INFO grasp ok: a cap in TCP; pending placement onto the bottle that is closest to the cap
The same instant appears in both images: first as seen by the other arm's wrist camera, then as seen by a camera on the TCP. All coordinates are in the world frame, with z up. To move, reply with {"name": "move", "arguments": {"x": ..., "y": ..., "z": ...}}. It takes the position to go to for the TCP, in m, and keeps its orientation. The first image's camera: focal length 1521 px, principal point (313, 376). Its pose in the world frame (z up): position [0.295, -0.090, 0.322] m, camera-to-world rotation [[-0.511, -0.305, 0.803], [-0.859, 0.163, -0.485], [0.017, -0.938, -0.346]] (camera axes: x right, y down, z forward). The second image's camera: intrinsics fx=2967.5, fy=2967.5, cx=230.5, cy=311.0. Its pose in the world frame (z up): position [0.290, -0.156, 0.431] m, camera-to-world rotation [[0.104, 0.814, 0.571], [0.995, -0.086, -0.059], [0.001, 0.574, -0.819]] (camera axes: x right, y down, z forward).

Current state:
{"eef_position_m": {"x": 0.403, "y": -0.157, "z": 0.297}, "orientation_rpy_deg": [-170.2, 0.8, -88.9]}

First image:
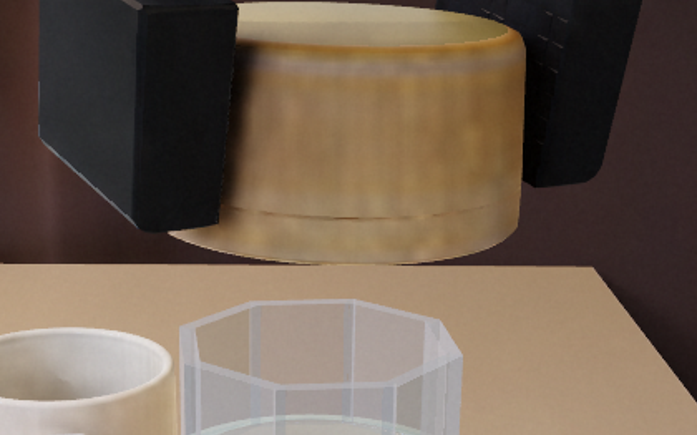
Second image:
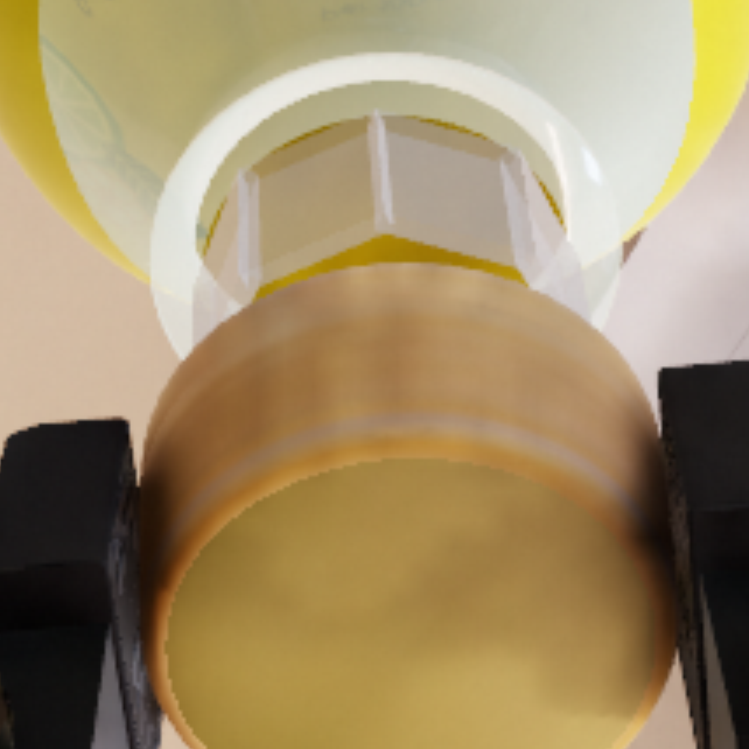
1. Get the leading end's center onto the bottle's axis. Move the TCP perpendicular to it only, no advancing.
{"name": "move", "arguments": {"x": 0.405, "y": -0.157, "z": 0.297}}
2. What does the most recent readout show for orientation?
[-170.2, 0.8, -88.9]
